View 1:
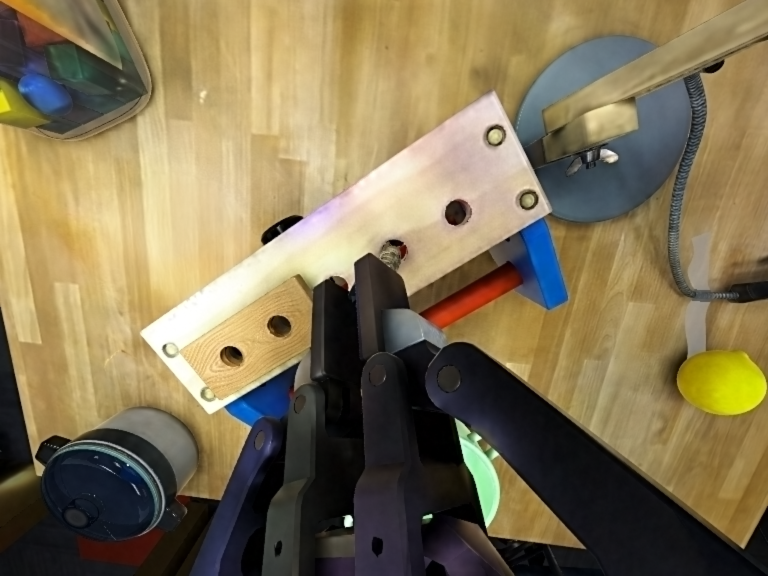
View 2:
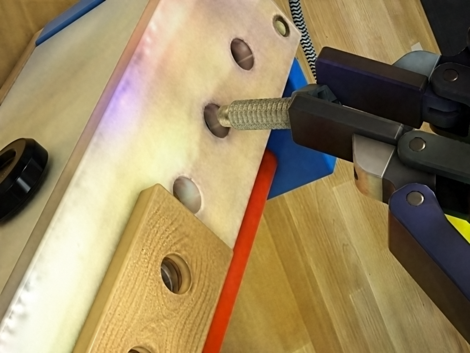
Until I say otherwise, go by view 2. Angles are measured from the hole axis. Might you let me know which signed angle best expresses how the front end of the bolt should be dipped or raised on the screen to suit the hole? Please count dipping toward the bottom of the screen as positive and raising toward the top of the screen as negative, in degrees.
+16°
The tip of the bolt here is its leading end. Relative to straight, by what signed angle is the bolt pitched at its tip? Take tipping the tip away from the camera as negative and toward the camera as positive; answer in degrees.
-11°
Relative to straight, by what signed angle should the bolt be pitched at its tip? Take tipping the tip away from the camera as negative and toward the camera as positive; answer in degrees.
+11°
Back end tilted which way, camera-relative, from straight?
Toward the camera.
